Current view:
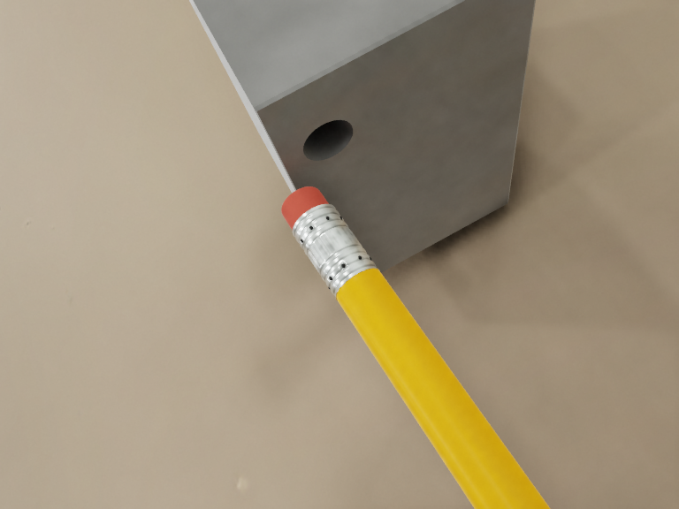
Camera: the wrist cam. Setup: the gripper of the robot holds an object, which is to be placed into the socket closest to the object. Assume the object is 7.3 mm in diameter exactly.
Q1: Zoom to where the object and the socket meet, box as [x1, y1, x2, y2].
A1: [90, 60, 420, 390]
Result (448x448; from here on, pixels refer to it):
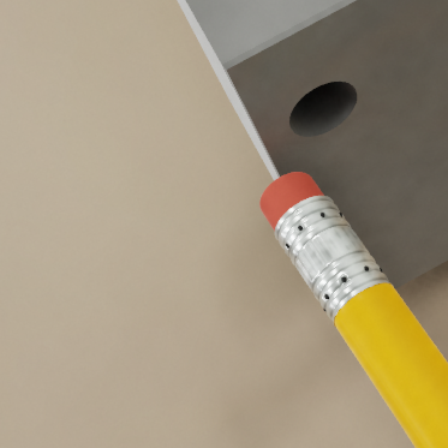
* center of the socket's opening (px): (323, 109)
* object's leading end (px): (283, 190)
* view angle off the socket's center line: 54.7°
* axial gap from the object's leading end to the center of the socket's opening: 6.3 mm
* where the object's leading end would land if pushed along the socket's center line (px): (260, 148)
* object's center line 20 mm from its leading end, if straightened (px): (367, 340)
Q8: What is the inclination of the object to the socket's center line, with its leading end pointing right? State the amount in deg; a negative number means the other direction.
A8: -4.6
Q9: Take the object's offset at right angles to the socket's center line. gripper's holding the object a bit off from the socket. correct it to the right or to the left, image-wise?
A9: to the right
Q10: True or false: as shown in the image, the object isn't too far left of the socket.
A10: False
